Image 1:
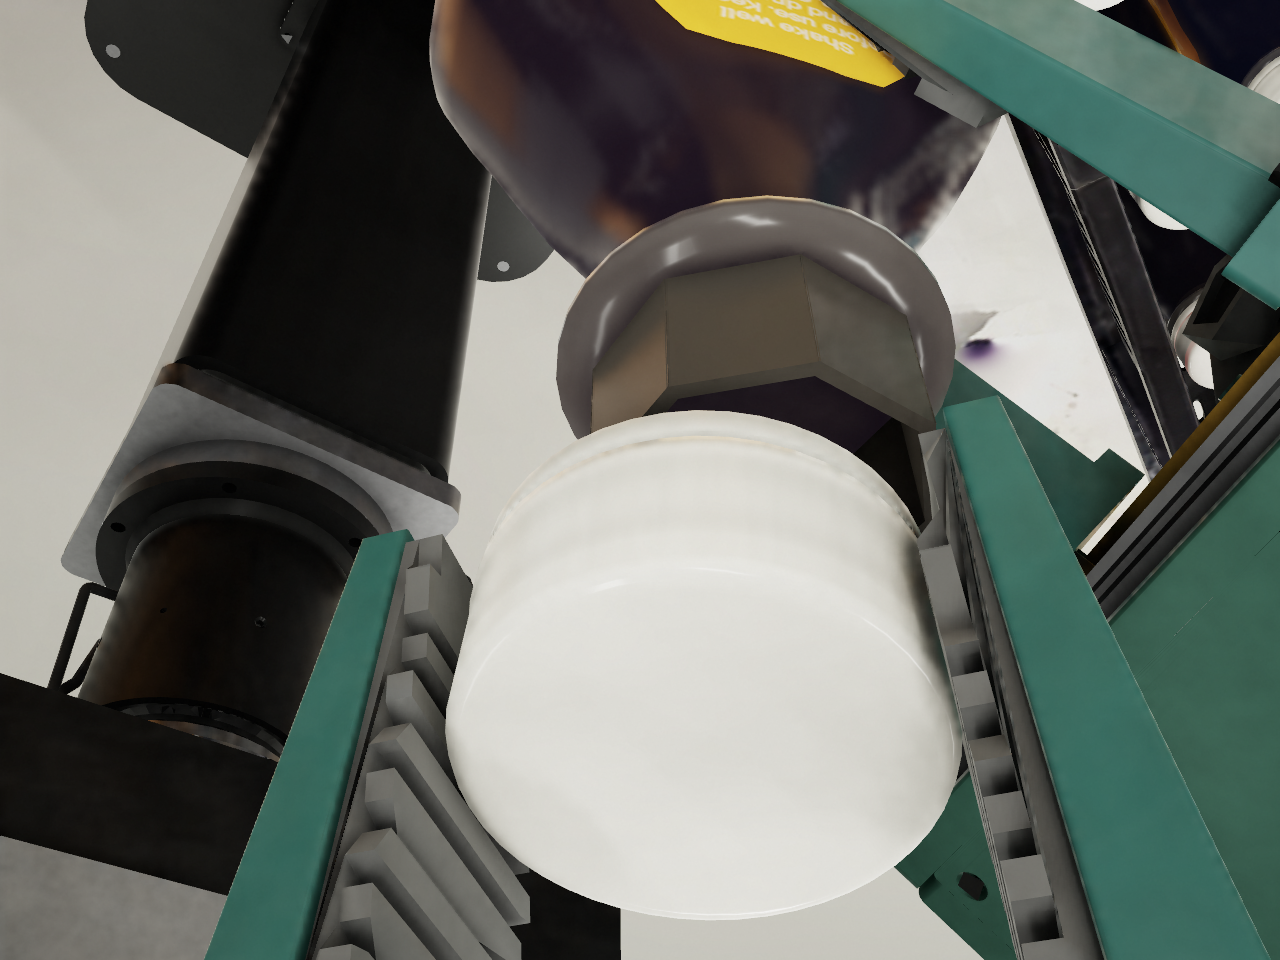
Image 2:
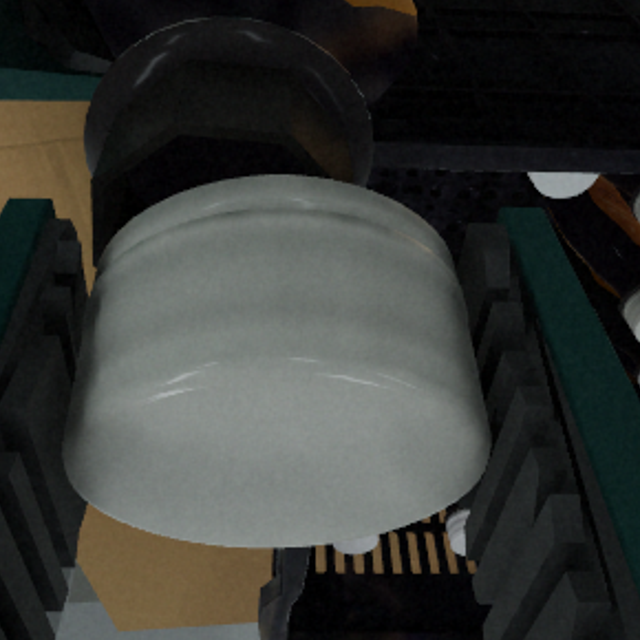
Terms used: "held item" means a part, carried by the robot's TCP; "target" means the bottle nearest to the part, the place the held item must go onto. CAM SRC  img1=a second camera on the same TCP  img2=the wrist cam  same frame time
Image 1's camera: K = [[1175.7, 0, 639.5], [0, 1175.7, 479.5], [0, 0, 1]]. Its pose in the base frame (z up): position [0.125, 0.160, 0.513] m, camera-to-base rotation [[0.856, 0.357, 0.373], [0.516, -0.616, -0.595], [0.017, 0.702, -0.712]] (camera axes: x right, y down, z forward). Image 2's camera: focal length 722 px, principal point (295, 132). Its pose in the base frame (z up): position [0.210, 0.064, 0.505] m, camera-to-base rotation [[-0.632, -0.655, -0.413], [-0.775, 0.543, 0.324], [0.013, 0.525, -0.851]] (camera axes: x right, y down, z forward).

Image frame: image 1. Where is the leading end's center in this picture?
(704, 596)

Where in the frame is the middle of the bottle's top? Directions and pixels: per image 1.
(767, 503)

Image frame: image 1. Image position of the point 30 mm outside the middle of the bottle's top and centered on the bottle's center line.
(807, 813)

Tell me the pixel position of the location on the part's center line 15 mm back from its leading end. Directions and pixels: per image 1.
(700, 730)

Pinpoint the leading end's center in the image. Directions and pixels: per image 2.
(276, 294)

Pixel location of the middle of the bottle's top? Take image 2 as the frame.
(223, 237)

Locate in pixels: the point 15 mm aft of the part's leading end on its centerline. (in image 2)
(278, 436)

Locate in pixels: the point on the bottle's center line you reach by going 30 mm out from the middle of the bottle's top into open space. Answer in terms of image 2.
(195, 483)

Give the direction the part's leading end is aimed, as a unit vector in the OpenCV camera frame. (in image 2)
[-0.03, -0.68, 0.73]

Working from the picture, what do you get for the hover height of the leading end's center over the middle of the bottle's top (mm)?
8.9 mm

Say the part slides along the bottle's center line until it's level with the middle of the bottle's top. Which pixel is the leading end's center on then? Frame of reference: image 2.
(277, 238)

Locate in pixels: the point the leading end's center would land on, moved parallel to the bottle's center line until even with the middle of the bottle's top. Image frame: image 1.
(698, 518)

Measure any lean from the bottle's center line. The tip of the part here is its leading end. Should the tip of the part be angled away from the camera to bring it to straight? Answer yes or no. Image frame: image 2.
yes

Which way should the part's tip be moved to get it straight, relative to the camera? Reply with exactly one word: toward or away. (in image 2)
away

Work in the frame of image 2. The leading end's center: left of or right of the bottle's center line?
Right

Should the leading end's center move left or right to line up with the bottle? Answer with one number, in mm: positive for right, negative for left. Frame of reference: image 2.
-6.2

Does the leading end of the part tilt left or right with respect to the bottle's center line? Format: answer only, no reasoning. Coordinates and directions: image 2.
Left
